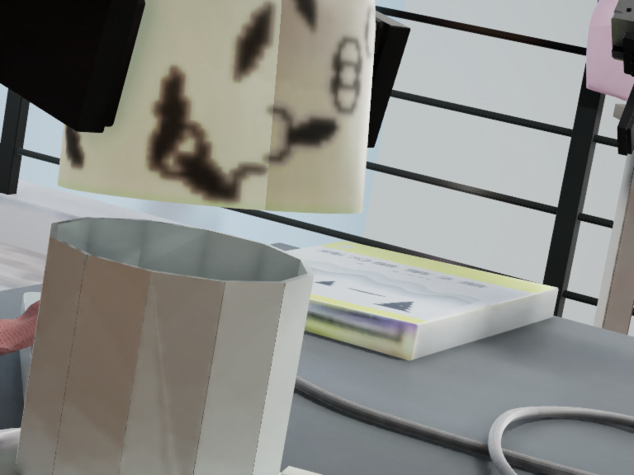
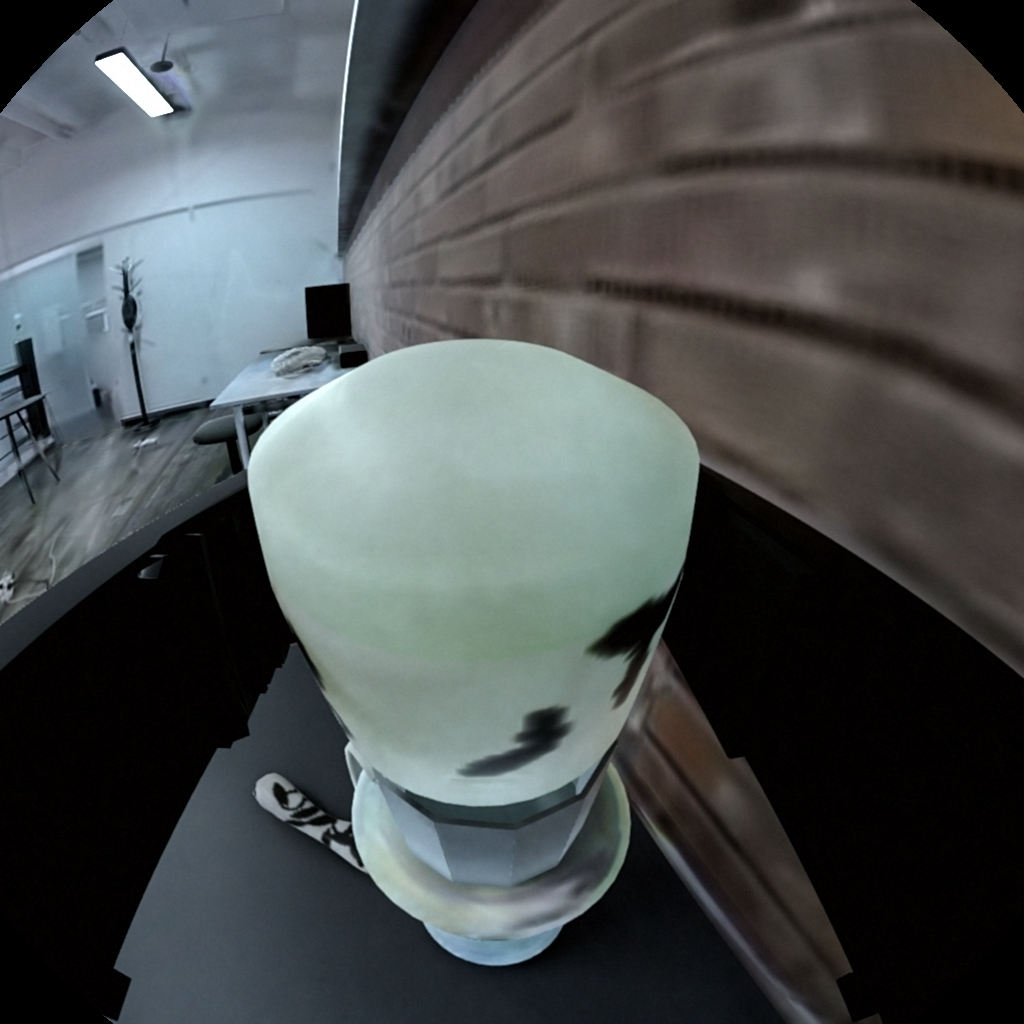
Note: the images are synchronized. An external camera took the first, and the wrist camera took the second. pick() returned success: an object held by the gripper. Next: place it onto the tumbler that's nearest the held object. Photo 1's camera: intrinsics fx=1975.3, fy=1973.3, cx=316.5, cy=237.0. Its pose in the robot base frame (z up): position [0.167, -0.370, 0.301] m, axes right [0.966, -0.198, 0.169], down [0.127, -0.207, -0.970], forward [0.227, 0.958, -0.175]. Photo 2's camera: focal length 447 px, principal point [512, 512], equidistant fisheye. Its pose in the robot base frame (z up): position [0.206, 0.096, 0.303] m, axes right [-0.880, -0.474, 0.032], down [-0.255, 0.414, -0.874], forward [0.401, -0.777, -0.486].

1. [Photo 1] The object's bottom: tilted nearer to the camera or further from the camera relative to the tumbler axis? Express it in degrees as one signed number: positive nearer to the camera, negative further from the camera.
7
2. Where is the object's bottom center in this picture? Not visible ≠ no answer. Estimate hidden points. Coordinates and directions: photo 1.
[210, 197]
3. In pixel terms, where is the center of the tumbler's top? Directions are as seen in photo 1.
[181, 248]
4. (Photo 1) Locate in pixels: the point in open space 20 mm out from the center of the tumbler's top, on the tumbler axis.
[196, 158]
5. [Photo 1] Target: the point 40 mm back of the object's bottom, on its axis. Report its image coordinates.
[227, 10]
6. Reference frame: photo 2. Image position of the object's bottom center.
[481, 657]
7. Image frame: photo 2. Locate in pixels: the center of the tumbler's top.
[488, 710]
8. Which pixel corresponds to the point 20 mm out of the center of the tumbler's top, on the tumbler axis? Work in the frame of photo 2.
[488, 651]
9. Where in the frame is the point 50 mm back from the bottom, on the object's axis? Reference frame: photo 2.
[472, 444]
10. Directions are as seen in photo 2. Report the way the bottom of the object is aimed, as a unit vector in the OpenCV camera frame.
[-0.02, 0.80, 0.60]
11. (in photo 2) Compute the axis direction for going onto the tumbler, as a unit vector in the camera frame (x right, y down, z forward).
[-0.03, 0.87, 0.49]
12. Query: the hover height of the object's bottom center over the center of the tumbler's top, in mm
12.6 mm
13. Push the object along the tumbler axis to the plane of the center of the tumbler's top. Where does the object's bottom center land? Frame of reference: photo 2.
[482, 693]
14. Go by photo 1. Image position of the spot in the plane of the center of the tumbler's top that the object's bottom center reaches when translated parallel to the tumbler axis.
[201, 254]
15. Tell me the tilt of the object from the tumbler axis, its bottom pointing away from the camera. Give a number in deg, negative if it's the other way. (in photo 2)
8
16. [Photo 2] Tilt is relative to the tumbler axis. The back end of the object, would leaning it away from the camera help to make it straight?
Yes
